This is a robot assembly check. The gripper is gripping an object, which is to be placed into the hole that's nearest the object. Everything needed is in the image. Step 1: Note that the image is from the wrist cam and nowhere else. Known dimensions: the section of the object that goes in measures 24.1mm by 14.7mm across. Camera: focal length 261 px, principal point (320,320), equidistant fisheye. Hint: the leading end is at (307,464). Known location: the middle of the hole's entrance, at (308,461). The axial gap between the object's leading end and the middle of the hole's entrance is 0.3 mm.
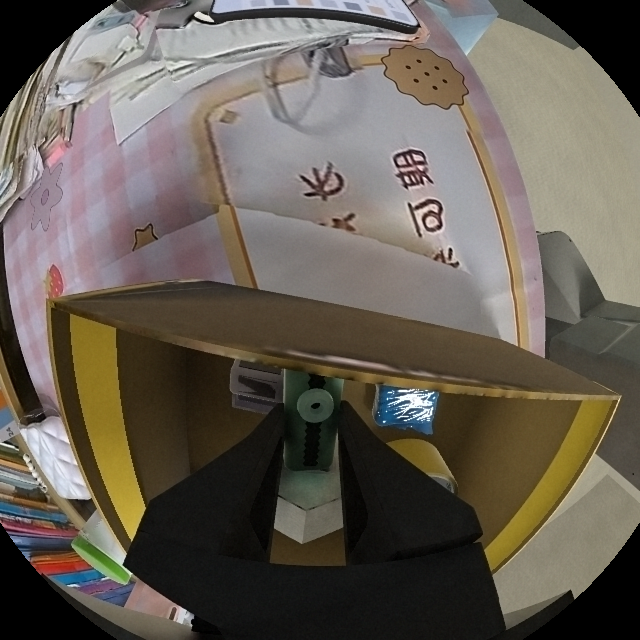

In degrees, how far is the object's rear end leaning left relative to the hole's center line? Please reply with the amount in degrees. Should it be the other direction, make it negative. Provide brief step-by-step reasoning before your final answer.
Leading end at (307,464)
30 mm back along its center line: (310,416)
If it were straight, that would be at (312,416)
The difference has a component of 1.5 px left
At about 2.22 px/mm, that's 1.5 / 2.22 = 0.7 mm
Its rear end leans asin(0.7 / 30) = 1° that way, so its leading end points right
Answer: 1

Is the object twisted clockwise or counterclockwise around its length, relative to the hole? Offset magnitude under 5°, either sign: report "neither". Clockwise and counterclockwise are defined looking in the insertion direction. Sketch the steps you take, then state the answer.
Across its leading end, its midline runs from (286,465) to (327,463)
Matched to the hole, that would run from (286,462) to (328,465)
So it's rolled about 11° counterclockwise
Answer: Counterclockwise

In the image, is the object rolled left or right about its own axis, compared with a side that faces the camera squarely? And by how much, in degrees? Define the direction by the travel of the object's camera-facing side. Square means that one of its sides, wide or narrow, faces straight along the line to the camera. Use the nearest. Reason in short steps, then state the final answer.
Across its leading end, its midline runs from (286,465) to (327,463)
Square to the camera, that would run from (286,462) to (328,465)
So it's rolled about 12° right
Answer: Right, 12°

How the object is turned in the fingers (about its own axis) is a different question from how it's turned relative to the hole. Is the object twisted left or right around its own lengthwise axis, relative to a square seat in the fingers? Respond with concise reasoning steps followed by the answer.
Across its leading end, its midline runs from (286,465) to (327,463)
Square in the fingers, that would run from (286,462) to (328,465)
So it's rolled about 11° right
Answer: Right

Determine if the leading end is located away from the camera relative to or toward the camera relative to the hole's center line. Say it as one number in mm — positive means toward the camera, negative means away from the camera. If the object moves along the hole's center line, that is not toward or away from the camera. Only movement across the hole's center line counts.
2.8

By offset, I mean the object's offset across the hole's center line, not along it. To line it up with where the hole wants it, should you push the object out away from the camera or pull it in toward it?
Push out
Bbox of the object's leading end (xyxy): [286, 456, 328, 473]
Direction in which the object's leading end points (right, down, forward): [-0.08, 0.98, 0.18]
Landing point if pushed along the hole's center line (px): (307,464)
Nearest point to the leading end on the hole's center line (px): (308,461)
